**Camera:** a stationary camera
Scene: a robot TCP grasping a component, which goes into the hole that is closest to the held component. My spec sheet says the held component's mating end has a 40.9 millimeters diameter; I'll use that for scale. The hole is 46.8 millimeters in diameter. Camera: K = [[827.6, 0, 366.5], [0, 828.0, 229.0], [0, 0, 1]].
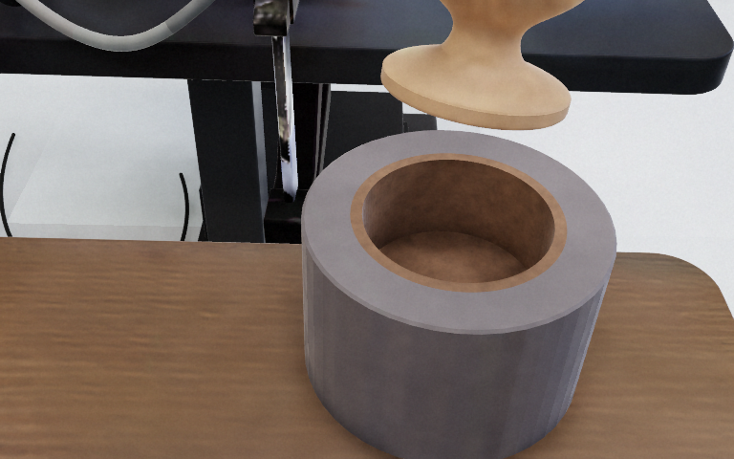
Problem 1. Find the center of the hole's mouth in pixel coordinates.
(458, 215)
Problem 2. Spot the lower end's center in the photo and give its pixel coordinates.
(473, 94)
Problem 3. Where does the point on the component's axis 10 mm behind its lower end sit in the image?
(483, 49)
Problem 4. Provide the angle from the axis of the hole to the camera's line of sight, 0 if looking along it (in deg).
51
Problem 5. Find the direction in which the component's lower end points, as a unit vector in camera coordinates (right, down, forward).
[-0.15, 0.87, 0.48]
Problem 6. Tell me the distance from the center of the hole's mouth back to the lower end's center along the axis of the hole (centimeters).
3.4
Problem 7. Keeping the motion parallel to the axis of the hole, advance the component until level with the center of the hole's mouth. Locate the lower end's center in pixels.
(457, 216)
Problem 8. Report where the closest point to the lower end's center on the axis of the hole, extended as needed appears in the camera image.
(474, 94)
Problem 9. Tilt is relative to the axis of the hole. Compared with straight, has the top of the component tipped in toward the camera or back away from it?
It has tipped 13 degrees back away from the camera.
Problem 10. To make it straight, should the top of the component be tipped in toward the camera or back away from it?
It should be tipped 13 degrees in toward the camera.
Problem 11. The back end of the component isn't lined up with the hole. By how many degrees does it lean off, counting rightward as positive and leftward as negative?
+5°
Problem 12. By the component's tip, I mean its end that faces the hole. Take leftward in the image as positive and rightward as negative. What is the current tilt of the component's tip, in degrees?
5°
